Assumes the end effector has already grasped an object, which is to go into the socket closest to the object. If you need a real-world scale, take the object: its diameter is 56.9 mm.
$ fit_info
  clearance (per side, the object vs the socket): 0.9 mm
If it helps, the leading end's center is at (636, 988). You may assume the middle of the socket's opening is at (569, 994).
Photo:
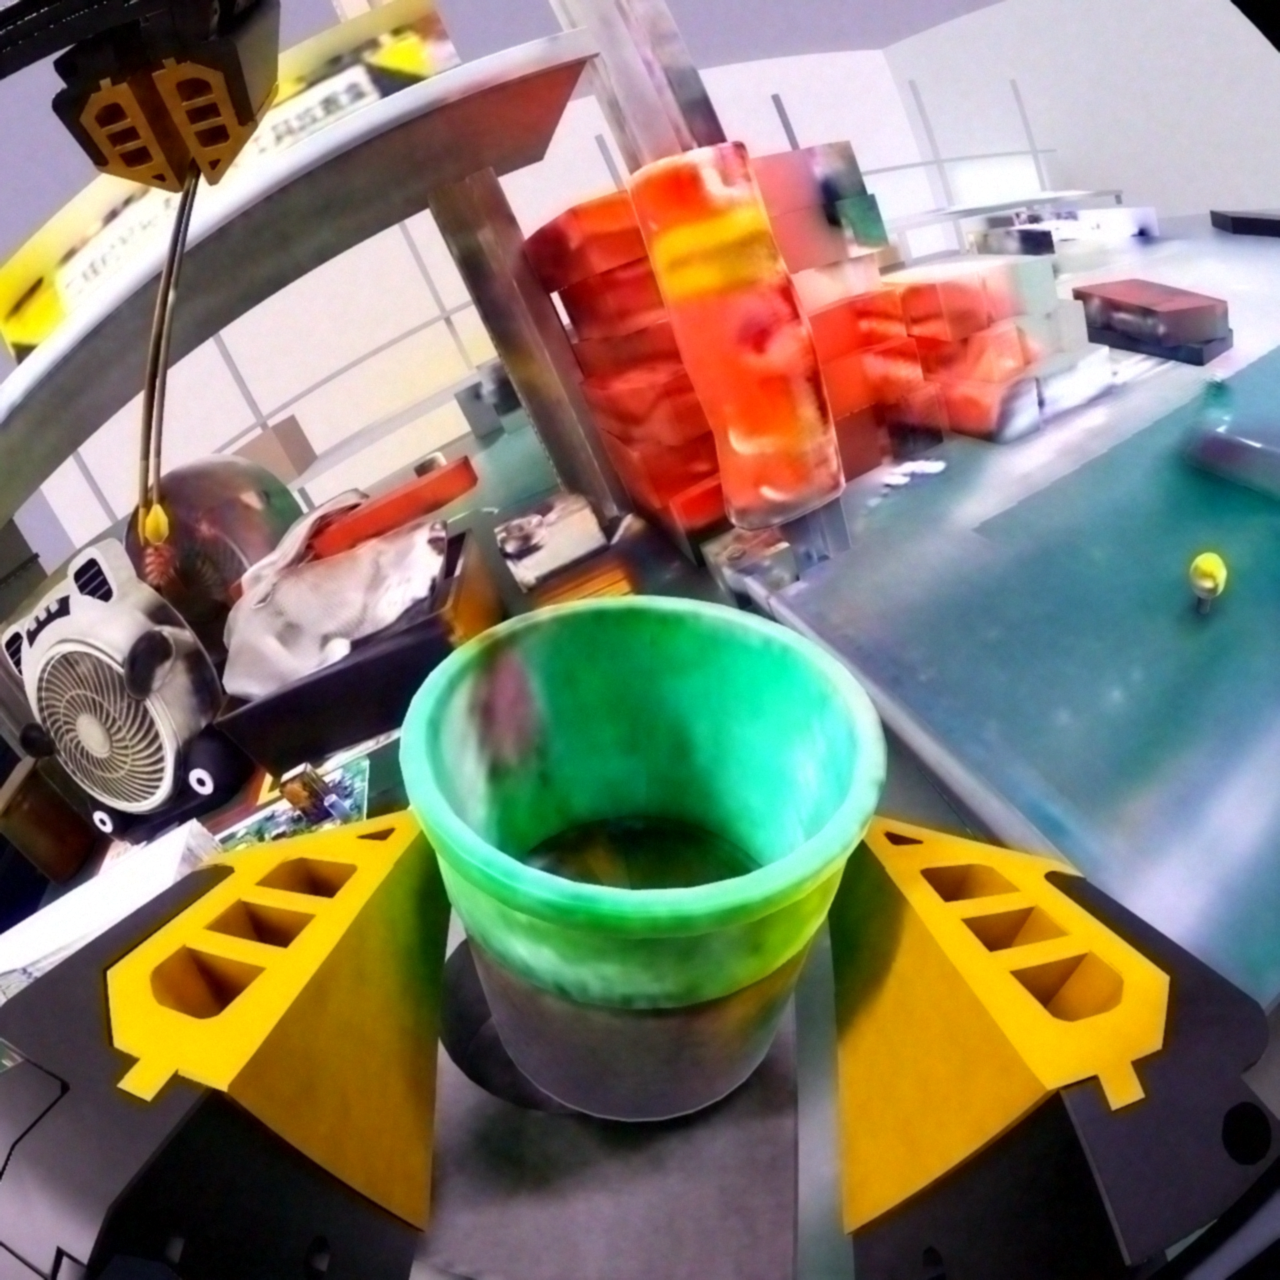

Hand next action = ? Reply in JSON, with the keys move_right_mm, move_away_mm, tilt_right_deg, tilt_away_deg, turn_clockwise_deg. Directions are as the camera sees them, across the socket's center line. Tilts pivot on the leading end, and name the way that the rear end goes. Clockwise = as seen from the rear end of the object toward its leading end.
{"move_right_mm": -13.7, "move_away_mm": 6.0, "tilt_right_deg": 1, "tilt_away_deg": 10, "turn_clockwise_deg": 0}
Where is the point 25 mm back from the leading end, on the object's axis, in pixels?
(638, 923)
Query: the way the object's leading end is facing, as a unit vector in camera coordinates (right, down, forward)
[-0.02, 0.85, 0.53]
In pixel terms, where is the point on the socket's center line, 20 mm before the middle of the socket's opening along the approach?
(565, 935)
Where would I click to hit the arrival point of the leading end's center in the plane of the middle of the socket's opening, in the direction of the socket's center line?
(635, 1016)
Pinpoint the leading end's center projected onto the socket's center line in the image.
(567, 966)
